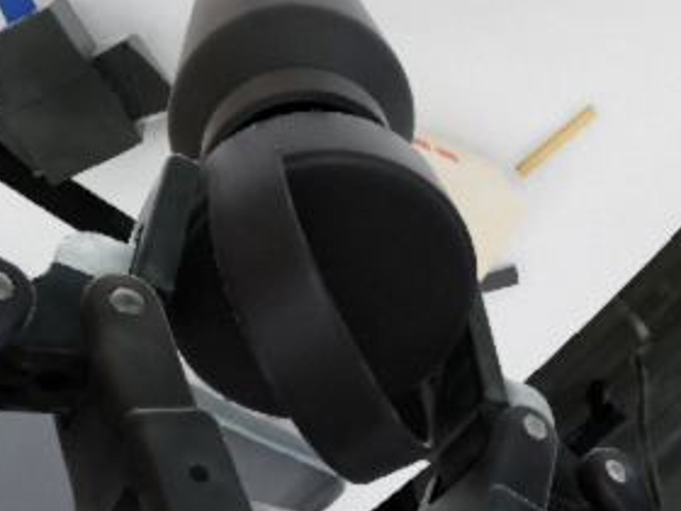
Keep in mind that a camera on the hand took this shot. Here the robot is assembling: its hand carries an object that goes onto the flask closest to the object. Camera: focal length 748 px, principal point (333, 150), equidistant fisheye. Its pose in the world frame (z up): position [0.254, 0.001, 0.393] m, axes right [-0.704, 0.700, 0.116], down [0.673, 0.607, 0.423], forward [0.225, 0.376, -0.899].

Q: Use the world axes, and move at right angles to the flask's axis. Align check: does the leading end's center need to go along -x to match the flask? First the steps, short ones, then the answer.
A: Move right ≈ 0.0 mm, along [-0.80, 0.61, 0.00]
Move to the far side ≈ 2.6 mm, along [0.61, 0.80, 0.00]
x: 0.0 × -0.8 + 2.6 × 0.61 = 1.6 mm
Answer: no
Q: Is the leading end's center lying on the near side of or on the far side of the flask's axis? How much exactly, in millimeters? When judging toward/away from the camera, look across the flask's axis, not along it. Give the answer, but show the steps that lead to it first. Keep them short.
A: Leading end at (312, 245), flask at (302, 187)
Gap along the axis ≈ 31.0 mm
Pushed straight on, it lands at (300, 178)
Its miss has a component of 9.2 px to the near side
Scale that way ≈ 3.55 px/mm
Offset = 9.2 / 3.55 = 2.6 mm
Answer: 2.6 mm to the near side
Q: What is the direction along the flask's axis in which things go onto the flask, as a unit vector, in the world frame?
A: [0.00, 0.00, -1.00]
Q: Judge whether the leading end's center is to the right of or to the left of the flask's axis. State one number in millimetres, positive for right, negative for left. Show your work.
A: Leading end at (312, 245), flask at (302, 187)
Gap along the axis ≈ 31.0 mm
Pushed straight on, it lands at (300, 178)
Its miss has a component of 0.1 px left
Scale that way ≈ 4.02 px/mm
Offset = 0.1 / 4.02 = 0.0 mm
Answer: 0.0
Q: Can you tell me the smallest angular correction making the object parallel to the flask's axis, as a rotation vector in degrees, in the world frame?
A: [-2, 3, 0]
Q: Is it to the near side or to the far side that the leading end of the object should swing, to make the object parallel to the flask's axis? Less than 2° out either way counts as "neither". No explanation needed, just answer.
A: near side
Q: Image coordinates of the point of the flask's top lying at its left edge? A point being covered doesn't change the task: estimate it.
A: (199, 204)
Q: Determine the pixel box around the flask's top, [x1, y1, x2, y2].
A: [199, 91, 403, 272]
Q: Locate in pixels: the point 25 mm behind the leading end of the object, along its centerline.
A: (325, 310)
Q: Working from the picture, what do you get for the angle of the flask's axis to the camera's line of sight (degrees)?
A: 28
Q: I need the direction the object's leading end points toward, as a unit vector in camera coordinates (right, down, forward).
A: [-0.12, -0.37, 0.92]
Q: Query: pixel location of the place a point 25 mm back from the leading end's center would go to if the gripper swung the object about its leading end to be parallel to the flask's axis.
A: (325, 317)
